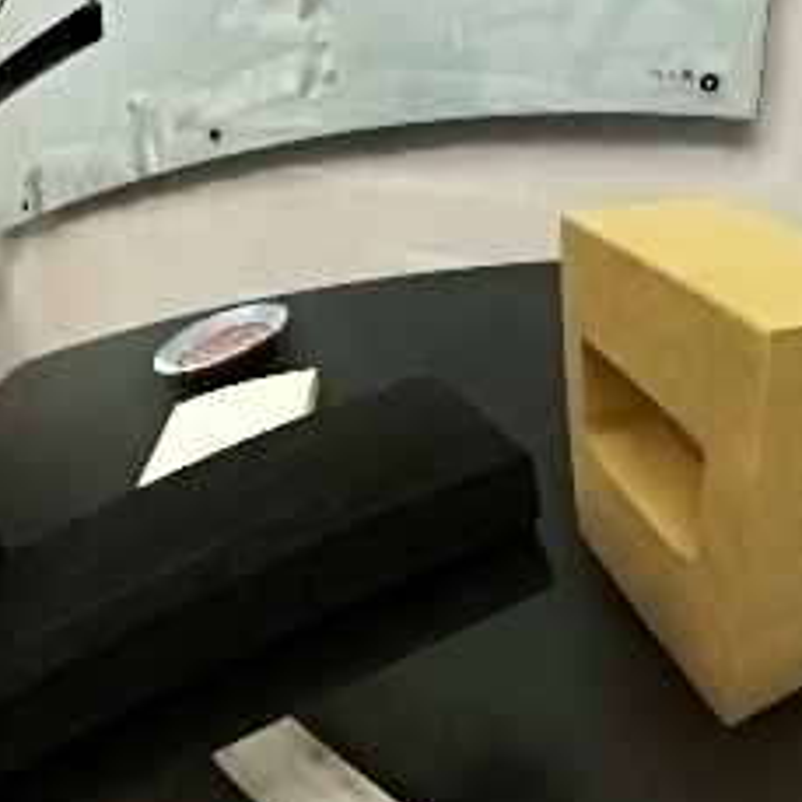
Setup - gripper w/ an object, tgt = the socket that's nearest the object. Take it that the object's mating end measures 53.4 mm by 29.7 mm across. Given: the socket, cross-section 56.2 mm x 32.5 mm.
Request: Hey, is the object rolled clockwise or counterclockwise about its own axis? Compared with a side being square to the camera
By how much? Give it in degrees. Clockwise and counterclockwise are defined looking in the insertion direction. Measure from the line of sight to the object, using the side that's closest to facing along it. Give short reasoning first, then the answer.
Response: Across its leading end, its midline runs from (475, 400) to (503, 536)
Square to the camera, that would run from (464, 398) to (515, 545)
So it's rolled about 28° clockwise
Final answer: Clockwise, 28 degrees
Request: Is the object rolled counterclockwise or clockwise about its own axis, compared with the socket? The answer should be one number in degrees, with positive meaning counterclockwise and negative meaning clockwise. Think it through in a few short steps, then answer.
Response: Across its leading end, its midline runs from (475, 400) to (503, 536)
Matched to the socket, that would run from (478, 403) to (499, 532)
So it's rolled about 7° counterclockwise
Final answer: 7
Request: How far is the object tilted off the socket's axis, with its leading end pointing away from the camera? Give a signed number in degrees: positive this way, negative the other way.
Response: 6
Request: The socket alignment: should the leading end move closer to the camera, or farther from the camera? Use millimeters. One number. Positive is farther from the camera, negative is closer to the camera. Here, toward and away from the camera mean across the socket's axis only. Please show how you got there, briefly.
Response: Leading end at (488, 472), socket at (633, 446)
Gap along the axis ≈ 33.7 mm
Pushed straight in, it lands at (643, 426)
Its miss has a component of 15.2 px closer to the camera
Scale that way ≈ 1.79 px/mm
Offset = 15.2 / 1.79 = 8.5 mm
Final answer: 8.5
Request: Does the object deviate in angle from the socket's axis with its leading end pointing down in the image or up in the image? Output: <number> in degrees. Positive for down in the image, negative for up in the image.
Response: -3
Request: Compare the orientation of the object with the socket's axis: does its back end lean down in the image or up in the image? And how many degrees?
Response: Down, 3 degrees
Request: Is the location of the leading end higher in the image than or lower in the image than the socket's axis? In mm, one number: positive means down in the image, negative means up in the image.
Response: -3.5
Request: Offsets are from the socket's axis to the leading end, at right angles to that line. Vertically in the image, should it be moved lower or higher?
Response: Lower
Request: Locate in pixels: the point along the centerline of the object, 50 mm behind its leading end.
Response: (246, 573)
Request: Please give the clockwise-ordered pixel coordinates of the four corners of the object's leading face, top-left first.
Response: (433, 366), (537, 450), (565, 603), (458, 486)
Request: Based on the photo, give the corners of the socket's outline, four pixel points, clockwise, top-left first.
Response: (581, 334), (704, 444), (697, 577), (586, 447)
